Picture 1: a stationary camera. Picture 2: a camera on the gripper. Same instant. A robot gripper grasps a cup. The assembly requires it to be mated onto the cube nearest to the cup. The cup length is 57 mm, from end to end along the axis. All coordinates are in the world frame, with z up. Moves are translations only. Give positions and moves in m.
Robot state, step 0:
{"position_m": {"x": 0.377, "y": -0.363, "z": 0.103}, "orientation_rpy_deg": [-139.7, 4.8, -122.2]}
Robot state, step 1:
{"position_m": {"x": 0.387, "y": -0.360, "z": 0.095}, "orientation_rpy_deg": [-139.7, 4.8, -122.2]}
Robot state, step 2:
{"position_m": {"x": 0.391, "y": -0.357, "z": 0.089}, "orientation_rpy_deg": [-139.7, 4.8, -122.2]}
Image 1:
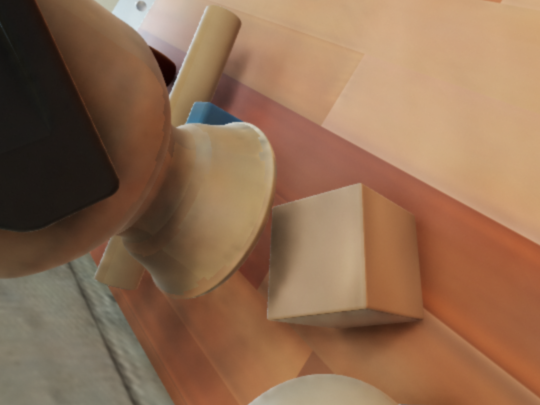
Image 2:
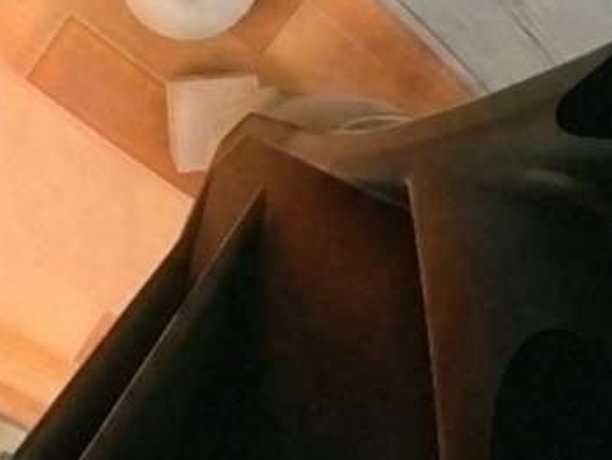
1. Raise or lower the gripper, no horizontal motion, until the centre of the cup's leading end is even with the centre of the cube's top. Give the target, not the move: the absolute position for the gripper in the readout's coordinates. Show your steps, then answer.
Now at {"x": 0.391, "y": -0.357, "z": 0.089}
Move by {"x": 0.000, "y": 0.000, "z": -0.020}
x: 0.391 + 0.000 = 0.391
y: -0.357 + 0.000 = -0.357
z: 0.089 - 0.020 = 0.069
Final answer: {"x": 0.391, "y": -0.357, "z": 0.069}
